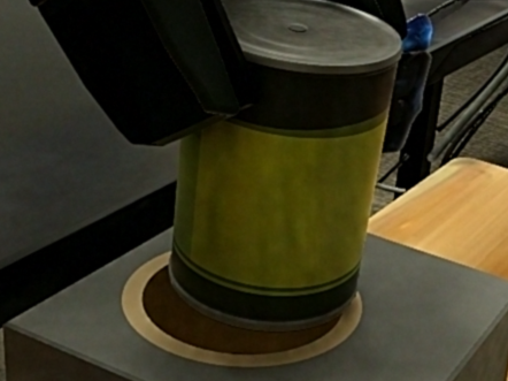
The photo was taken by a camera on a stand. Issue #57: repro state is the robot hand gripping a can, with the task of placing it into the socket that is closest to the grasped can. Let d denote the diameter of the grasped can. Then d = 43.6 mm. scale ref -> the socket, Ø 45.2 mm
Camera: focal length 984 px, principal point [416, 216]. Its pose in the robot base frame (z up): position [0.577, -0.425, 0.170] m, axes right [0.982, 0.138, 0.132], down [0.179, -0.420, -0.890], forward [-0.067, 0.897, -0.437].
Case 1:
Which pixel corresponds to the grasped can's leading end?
[264, 276]

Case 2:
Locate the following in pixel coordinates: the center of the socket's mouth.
[244, 297]

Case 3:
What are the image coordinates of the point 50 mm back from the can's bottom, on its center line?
[291, 74]

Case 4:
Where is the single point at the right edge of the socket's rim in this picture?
[343, 302]

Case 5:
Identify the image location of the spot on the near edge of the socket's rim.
[239, 354]

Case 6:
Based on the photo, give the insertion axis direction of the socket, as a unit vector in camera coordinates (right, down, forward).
[-0.13, 0.89, 0.44]

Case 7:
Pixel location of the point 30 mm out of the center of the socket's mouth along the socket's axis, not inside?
[252, 177]

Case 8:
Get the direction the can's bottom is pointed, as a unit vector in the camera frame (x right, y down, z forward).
[-0.18, 0.86, 0.47]

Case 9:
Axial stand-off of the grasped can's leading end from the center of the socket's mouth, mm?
3.0 mm

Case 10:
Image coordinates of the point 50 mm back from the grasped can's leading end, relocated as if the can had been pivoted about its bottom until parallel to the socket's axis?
[280, 69]

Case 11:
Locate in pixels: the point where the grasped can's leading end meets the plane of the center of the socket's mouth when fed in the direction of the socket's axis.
[263, 287]

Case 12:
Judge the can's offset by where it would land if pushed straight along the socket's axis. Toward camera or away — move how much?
4.8 mm toward the camera.

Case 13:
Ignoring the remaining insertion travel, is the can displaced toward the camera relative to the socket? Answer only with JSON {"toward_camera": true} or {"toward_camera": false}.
{"toward_camera": false}

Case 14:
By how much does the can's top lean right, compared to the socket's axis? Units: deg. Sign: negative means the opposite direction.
3

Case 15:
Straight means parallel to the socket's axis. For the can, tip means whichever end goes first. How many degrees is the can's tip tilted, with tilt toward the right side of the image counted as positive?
-3°

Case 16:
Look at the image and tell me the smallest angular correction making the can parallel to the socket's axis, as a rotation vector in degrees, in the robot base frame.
[-2, -3, 0]

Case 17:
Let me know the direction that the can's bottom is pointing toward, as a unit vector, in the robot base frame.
[-0.06, 0.03, -1.00]

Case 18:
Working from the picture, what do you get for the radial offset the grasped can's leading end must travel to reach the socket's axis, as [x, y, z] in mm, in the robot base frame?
[-2.9, -5.6, 0.0]

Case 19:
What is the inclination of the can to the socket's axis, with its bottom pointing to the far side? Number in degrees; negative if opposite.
3

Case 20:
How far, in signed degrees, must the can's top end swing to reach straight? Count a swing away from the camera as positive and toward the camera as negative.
+3°

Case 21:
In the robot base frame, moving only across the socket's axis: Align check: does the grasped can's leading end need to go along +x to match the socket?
No

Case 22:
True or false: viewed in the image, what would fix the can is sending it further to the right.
False

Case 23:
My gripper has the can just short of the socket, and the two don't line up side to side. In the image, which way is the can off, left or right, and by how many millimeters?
Right, 4.2 mm
